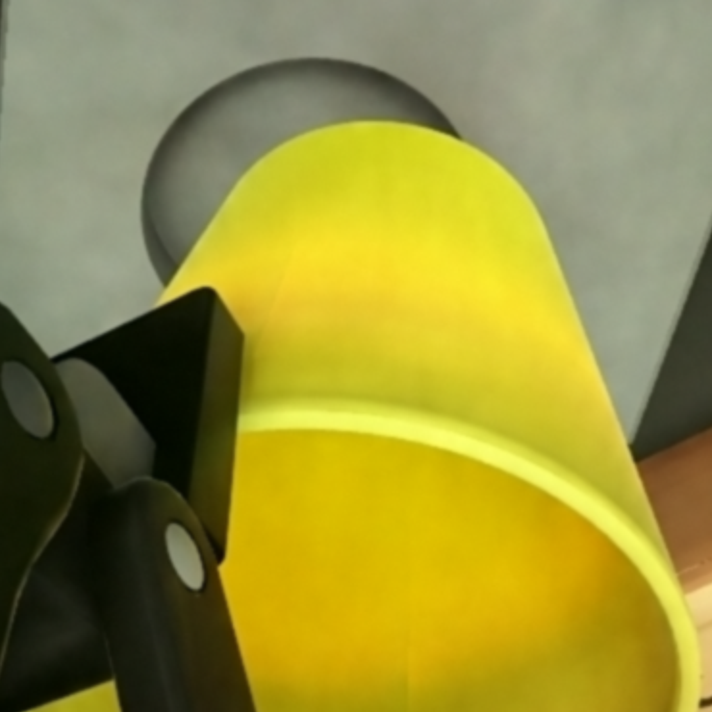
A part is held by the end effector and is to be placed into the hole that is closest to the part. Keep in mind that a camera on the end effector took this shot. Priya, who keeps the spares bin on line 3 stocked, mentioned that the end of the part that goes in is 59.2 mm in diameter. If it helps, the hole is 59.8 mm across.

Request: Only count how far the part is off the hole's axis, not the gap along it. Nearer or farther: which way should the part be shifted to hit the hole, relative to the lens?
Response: Nearer
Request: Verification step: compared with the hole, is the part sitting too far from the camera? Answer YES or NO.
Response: YES
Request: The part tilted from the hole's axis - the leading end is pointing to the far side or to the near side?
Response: Near side
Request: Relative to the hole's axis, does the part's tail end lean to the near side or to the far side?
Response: Far side
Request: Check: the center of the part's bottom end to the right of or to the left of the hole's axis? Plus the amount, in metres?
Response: Right, 0.010 m
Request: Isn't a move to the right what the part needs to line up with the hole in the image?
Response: No
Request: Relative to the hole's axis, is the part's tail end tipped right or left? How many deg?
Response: Left, 10°
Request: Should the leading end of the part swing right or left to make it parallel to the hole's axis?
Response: Left
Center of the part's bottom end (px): [381, 267]
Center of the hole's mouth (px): [311, 217]
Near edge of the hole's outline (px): [281, 57]
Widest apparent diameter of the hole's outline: 337 px
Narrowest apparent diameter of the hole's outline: 299 px
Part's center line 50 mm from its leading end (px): [356, 469]
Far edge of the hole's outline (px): [338, 357]
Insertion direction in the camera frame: [-0.10, -0.50, 0.86]
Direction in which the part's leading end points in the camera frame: [0.07, -0.56, 0.82]
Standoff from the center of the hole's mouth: 0.019 m
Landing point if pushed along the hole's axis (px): [370, 217]
